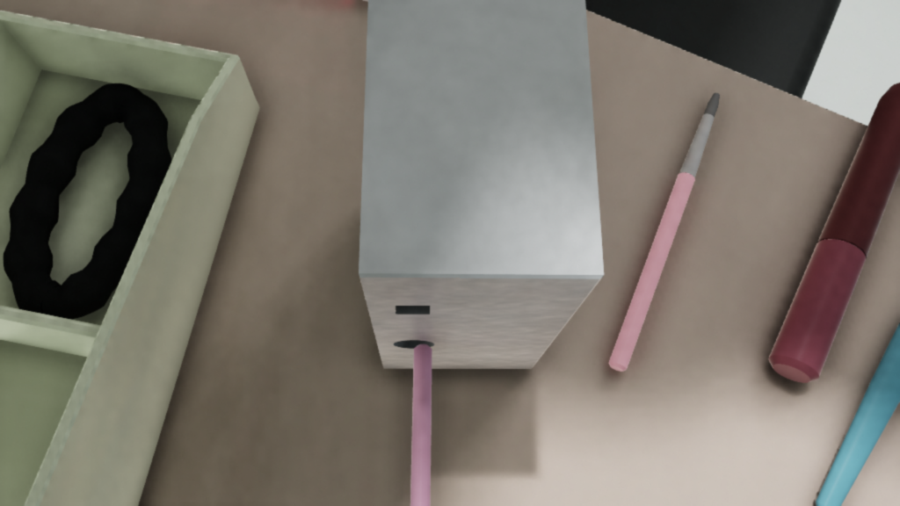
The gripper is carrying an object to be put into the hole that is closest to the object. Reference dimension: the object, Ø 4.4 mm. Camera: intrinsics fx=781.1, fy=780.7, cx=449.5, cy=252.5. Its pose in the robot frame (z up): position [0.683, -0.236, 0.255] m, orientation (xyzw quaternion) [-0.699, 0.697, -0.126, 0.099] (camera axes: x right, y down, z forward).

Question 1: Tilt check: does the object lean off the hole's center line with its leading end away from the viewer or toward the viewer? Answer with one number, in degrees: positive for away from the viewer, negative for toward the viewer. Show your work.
If it were straight, the object would be seen about 78° from end-on
It's seen about 68° from end-on
Its rear end leans 78 - 68 = 10° toward the viewer, so its leading end points away from the viewer
Answer: 10
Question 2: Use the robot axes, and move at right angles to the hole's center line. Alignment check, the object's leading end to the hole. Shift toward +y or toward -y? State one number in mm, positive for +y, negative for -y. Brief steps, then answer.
Move to the right ≈ -2.2 mm, along [0.00, -1.00, 0.00]
Move away from the viewer ≈ 4.3 mm, along [0.00, 0.00, -1.00]
y: -2.2 × -1.0 + 4.3 × 0.0 = 2.2 mm
Answer: 2.2
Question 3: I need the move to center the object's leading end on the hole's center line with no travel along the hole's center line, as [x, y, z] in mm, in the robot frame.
[0.0, 2.2, -4.3]
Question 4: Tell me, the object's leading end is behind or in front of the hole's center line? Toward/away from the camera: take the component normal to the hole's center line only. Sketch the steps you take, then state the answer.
Leading end at (423, 346), hole at (414, 344)
Gap along the axis ≈ 1.3 mm
Pushed straight in, it lands at (423, 340)
Its miss has a component of 3.6 px toward the viewer
Scale that way ≈ 0.84 px/mm
Offset = 3.6 / 0.84 = 4.3 mm
Answer: In front
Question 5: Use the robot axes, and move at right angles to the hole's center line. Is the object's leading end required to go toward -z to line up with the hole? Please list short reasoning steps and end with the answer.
Move to the right ≈ -2.2 mm, along [0.00, -1.00, 0.00]
Move away from the viewer ≈ 4.3 mm, along [0.00, 0.00, -1.00]
z: -2.2 × 0.0 + 4.3 × -1.0 = -4.3 mm
Answer: Yes
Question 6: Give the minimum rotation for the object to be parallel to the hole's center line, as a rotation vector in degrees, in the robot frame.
[0, -10, 0]
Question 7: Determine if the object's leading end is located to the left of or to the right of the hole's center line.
Right
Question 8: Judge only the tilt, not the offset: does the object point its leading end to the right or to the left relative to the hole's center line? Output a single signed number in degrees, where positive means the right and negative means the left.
1
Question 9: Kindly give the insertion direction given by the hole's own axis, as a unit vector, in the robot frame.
[1.00, 0.00, 0.00]
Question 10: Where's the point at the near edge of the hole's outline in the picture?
(413, 340)
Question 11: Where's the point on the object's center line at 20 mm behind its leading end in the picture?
(421, 427)
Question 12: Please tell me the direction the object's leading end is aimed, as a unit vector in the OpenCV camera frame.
[0.00, -0.88, 0.48]
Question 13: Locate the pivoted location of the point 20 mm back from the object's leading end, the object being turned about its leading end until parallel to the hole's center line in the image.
(422, 430)
